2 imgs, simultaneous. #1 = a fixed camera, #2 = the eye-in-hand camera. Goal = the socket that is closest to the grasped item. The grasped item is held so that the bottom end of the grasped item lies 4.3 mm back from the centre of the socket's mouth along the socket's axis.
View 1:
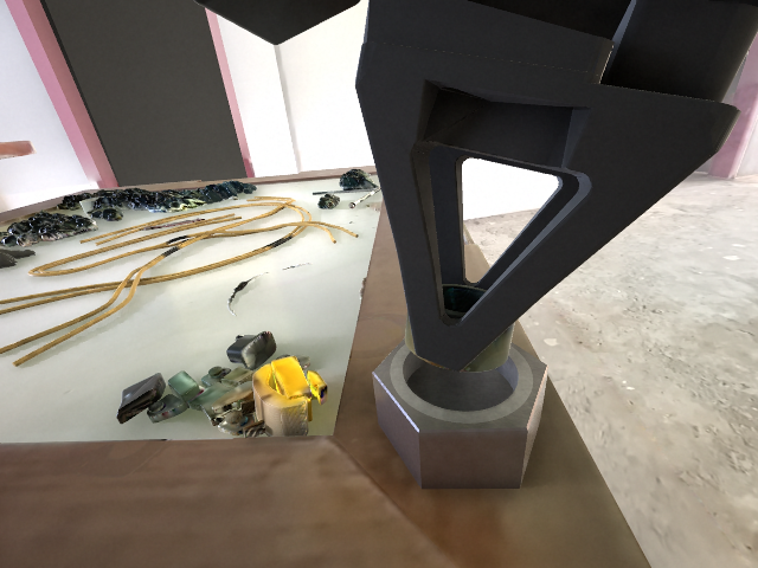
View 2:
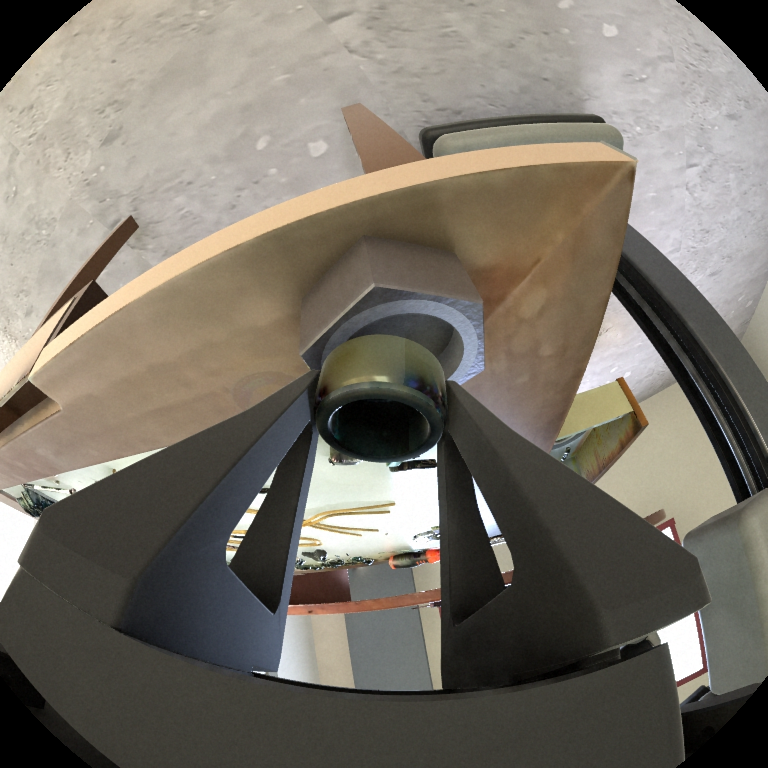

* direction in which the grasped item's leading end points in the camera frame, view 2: [0.05, -0.73, 0.68]
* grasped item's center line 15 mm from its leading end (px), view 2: (379, 423)
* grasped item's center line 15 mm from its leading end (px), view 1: (460, 306)
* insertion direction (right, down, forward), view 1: [0.09, 0.89, 0.44]
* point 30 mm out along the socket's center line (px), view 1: (459, 290)
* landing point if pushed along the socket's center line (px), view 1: (454, 356)
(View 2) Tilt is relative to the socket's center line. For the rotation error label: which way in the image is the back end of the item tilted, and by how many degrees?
Left, 10°
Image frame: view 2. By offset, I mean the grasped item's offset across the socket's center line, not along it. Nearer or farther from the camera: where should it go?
nearer
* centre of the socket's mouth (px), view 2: (401, 362)
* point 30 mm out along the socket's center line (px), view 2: (422, 456)
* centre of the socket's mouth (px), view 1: (458, 368)
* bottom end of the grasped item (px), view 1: (454, 346)
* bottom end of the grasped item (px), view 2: (382, 380)
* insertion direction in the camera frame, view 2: [-0.14, -0.79, 0.60]
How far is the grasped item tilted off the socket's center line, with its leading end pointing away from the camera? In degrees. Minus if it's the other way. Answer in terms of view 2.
+8
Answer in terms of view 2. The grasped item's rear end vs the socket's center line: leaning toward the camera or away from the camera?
toward
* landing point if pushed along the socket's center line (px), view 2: (380, 369)
